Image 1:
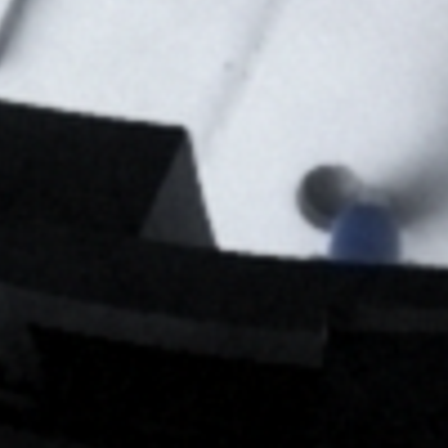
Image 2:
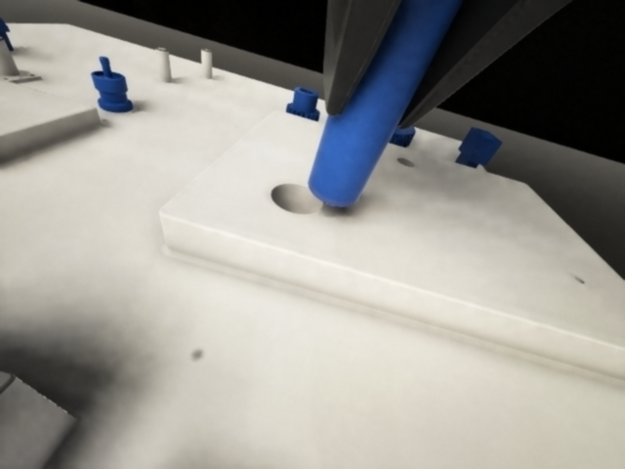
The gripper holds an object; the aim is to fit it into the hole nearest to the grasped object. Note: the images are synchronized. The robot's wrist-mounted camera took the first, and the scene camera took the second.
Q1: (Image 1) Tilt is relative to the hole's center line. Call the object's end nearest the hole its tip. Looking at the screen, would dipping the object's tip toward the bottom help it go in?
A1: Yes
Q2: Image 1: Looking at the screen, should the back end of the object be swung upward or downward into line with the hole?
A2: upward
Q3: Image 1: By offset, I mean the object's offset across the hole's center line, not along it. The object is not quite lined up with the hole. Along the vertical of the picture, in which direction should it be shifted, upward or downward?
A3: Upward
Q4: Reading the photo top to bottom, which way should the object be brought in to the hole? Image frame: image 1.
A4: Toward the top
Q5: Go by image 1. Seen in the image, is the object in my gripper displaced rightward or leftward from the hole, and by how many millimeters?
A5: Rightward, 8.1 mm
